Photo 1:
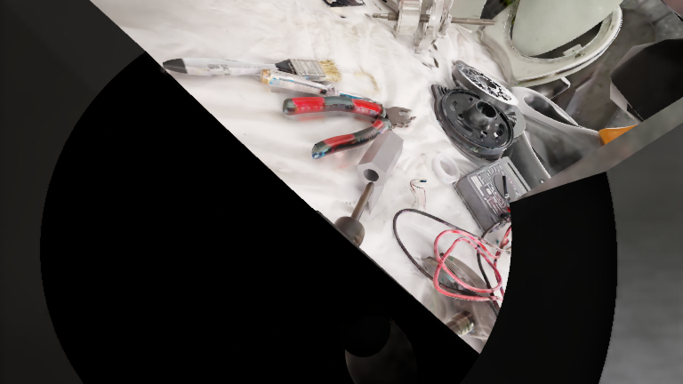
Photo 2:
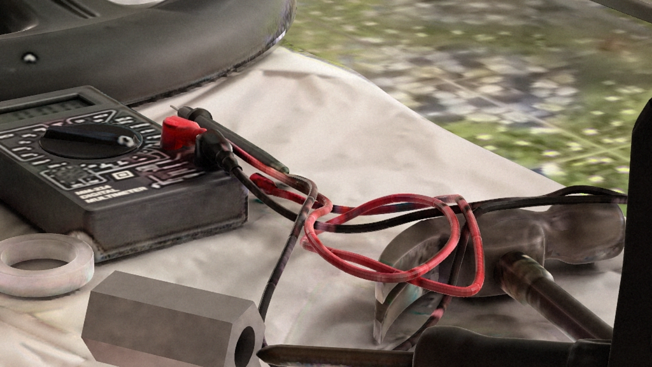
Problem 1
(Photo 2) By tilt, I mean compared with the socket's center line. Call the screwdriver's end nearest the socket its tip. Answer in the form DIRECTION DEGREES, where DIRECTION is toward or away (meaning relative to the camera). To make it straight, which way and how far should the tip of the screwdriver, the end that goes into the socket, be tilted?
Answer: toward 5

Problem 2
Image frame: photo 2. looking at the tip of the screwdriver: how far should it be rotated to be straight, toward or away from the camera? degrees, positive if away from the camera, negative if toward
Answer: -5°

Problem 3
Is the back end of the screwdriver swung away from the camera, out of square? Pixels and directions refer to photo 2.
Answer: No

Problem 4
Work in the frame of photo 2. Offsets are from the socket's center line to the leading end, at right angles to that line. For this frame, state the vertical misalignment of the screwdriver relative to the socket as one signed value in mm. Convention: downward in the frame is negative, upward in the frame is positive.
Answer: -1 mm

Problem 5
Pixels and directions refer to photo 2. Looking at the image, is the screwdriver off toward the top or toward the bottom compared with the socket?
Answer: It's off toward the bottom of the image.

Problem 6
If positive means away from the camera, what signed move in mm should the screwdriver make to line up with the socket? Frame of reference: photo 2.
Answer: -6 mm

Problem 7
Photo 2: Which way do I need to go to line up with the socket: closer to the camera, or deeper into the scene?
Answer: Closer to the camera.

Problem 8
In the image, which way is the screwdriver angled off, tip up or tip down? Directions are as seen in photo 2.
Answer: Tip down

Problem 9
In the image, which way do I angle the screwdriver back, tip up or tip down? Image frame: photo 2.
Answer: Tip up

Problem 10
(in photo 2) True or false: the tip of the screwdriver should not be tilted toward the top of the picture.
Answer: False
